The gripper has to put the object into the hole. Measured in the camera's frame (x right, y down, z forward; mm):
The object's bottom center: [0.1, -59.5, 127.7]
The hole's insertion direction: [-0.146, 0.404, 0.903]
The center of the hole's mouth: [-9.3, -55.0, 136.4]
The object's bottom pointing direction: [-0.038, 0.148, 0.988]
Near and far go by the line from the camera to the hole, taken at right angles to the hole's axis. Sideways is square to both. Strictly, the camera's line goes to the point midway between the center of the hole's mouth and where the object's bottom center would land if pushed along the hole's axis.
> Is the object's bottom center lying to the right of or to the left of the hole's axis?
right
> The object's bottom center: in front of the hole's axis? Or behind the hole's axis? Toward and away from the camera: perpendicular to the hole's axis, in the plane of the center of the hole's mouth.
behind
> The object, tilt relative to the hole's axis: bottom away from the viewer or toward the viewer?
away
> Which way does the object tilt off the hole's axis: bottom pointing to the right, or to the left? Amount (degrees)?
right, 5°
